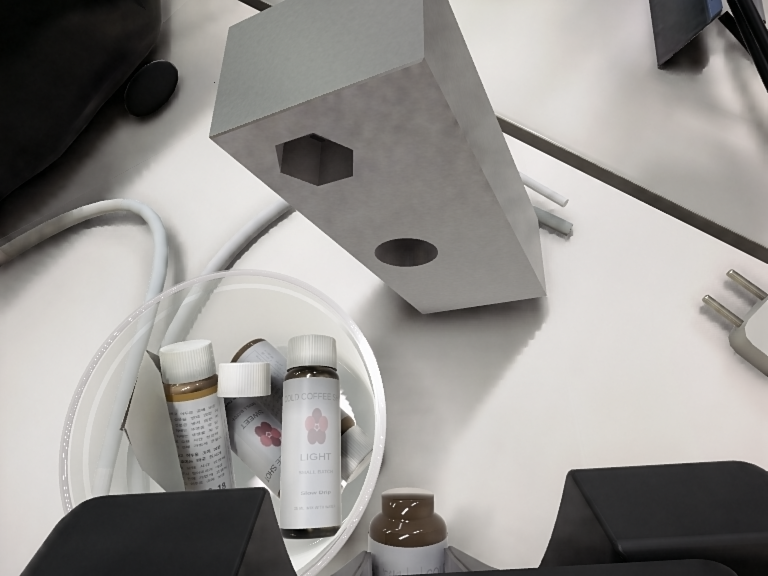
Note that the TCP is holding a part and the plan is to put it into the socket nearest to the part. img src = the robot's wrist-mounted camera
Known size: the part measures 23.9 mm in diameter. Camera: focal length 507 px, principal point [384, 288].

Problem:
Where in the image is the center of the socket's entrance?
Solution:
[406, 253]

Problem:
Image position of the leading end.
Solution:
[407, 494]

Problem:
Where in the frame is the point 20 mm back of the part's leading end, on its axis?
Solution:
[408, 564]

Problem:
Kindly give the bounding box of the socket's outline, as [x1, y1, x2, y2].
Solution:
[374, 238, 437, 266]

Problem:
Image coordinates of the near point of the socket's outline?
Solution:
[406, 238]

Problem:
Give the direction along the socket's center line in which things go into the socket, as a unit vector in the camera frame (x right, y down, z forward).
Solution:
[0.02, -0.92, 0.39]

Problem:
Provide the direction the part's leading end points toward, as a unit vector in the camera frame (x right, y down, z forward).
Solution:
[0.00, -0.99, 0.12]

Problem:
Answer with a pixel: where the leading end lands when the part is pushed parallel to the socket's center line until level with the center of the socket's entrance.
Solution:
[406, 241]

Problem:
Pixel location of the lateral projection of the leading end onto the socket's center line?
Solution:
[406, 494]

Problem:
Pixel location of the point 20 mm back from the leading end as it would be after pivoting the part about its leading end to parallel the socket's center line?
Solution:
[407, 569]

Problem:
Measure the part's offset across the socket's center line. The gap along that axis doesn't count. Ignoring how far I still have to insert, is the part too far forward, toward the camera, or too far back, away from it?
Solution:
It's too far forward.

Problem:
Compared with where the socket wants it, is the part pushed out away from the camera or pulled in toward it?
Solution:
Pulled in

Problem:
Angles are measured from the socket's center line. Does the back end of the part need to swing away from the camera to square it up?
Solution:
No

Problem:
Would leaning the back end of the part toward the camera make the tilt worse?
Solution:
No
